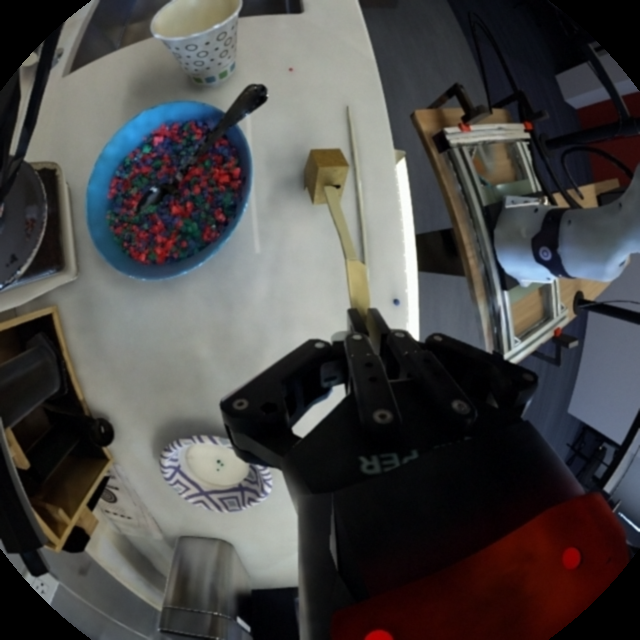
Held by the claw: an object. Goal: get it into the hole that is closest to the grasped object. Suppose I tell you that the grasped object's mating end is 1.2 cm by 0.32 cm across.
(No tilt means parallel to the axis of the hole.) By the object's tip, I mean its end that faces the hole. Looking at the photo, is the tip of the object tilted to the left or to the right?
To the right.

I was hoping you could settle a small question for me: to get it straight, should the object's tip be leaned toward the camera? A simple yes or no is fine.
Yes

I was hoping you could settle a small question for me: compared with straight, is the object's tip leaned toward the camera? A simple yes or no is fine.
No

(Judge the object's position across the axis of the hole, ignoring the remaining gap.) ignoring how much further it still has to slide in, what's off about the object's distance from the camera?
it's too close

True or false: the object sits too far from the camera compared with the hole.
False

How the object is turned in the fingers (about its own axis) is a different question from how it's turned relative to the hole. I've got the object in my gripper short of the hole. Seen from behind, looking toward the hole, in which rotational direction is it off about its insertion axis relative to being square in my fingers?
Clockwise

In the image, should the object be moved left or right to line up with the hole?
Right

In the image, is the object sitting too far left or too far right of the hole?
Left
